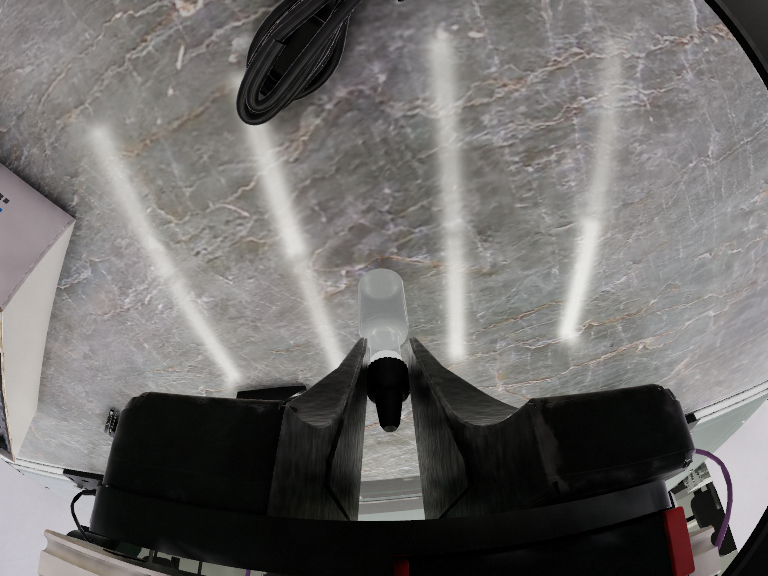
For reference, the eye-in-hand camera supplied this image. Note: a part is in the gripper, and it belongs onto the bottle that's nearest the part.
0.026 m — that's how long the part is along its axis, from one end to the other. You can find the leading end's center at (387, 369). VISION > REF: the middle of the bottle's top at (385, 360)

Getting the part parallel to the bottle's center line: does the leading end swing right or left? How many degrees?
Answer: Left, 1°
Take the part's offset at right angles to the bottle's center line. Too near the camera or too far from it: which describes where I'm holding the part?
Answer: Too far from it.
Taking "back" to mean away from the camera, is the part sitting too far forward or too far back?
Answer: too far back
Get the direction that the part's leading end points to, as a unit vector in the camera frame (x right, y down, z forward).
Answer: [-0.03, -0.63, 0.78]
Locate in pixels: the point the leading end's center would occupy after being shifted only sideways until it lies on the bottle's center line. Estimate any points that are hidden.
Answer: (386, 367)
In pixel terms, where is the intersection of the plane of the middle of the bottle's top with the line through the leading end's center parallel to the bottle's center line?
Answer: (386, 362)
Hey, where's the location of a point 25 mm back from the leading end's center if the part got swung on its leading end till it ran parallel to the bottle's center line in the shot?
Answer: (391, 429)
